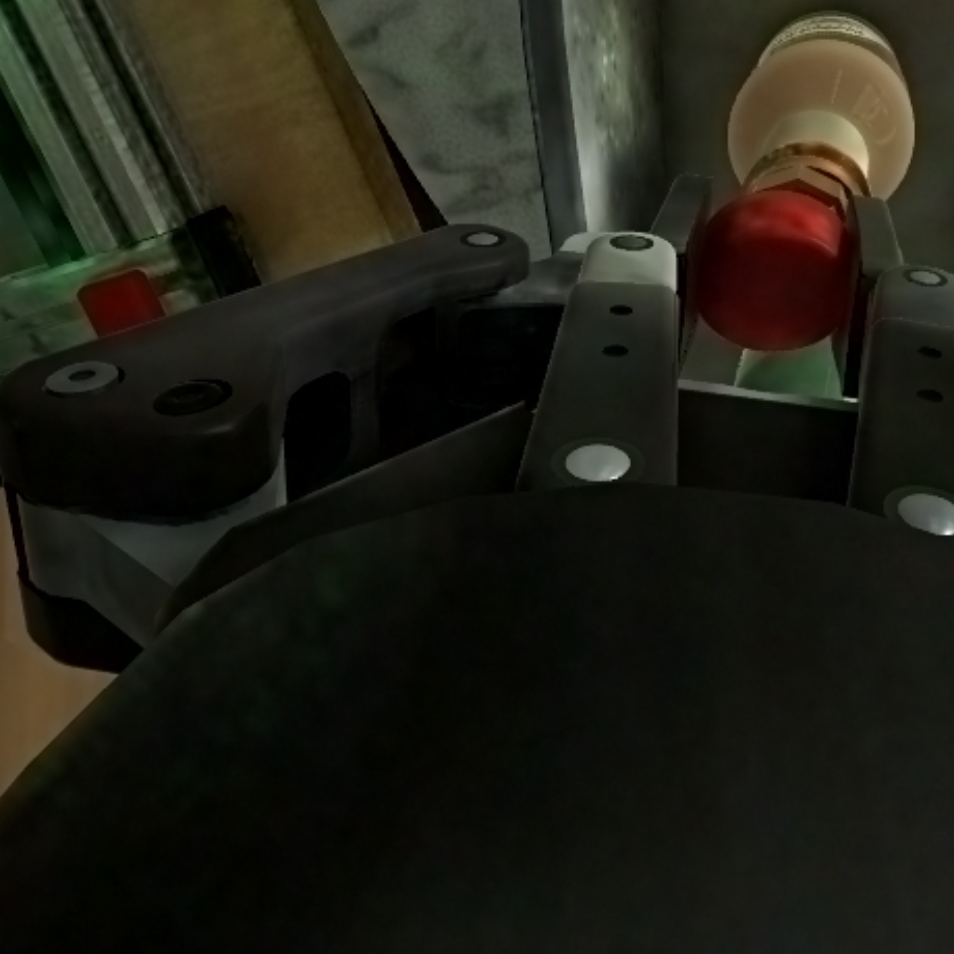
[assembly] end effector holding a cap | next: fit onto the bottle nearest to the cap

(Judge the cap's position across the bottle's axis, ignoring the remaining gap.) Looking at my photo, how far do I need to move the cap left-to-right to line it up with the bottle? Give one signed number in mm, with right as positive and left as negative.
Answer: +3 mm
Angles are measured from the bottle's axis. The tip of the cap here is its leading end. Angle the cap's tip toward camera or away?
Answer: away
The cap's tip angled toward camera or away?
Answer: toward
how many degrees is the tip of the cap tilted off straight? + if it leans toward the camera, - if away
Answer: +13°
